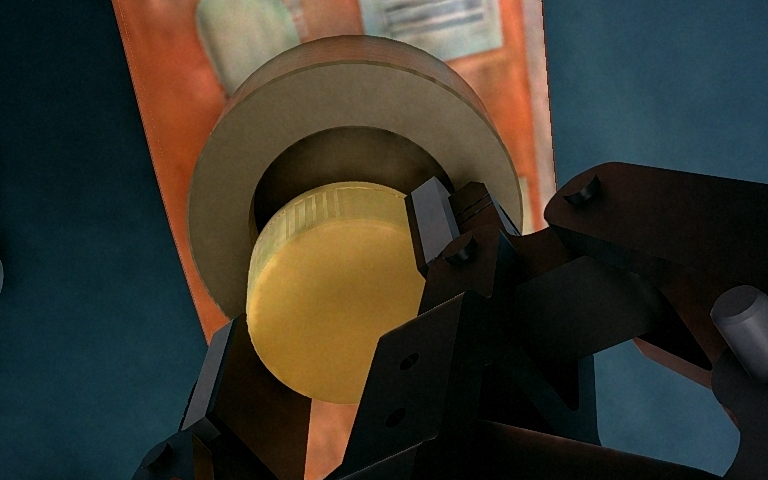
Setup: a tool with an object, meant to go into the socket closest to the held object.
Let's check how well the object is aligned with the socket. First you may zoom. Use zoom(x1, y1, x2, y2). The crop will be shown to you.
zoom(70, 10, 540, 480)
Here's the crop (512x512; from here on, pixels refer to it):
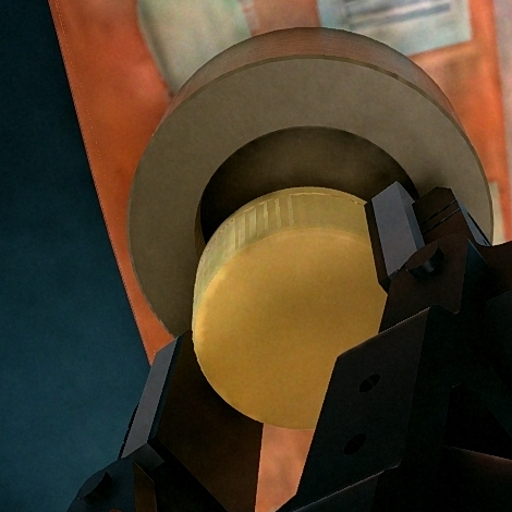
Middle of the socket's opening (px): [310, 238]
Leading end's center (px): [306, 288]
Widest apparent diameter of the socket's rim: 232 px
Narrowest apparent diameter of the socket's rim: 214 px
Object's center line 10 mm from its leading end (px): [309, 315]
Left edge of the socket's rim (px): [194, 236]
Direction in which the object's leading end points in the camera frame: [-0.09, -0.42, 0.90]
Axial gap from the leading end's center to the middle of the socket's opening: 3.2 mm
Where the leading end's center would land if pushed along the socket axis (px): [306, 281]

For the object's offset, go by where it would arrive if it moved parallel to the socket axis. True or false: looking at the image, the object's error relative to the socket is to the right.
False

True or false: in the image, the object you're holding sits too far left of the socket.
True

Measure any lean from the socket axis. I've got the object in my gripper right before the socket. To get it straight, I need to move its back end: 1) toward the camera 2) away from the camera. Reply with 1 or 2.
1

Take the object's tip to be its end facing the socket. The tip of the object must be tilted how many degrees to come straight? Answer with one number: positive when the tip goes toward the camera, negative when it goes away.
-2°

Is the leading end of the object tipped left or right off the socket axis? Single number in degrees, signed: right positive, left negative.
-4

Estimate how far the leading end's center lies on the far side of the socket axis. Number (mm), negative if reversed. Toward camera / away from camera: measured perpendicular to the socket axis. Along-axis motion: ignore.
8.5

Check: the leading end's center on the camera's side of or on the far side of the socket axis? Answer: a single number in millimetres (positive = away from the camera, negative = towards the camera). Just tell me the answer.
8.5
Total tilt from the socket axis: 4°
